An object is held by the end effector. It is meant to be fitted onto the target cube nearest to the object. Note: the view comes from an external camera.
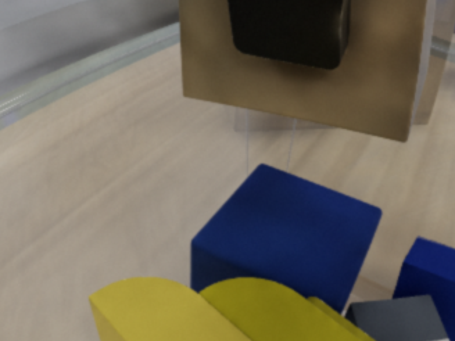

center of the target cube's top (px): (295, 223)
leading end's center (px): (317, 83)
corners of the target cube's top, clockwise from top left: (260, 159), (384, 207), (342, 309), (188, 239)
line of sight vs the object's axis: 72 degrees
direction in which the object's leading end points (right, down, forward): [0.05, 0.87, 0.50]
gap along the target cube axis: 49 mm
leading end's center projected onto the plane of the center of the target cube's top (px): (290, 219)
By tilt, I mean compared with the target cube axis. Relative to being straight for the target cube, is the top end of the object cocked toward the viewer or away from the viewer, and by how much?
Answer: Away from the viewer, 6°
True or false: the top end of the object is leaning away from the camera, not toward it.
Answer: True
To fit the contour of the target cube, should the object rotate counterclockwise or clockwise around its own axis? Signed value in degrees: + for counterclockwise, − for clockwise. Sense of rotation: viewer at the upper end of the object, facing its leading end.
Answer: 4
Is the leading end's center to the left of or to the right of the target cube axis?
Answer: left
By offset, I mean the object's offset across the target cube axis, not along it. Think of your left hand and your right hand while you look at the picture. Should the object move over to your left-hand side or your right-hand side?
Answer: It should move over to the right-hand side.
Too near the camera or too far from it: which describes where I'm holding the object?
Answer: Too far from it.
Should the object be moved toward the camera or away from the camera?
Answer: toward the camera
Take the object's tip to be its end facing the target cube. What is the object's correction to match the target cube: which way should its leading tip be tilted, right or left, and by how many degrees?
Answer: Left, 8 degrees
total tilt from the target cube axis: 10 degrees
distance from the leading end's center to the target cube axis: 2 mm
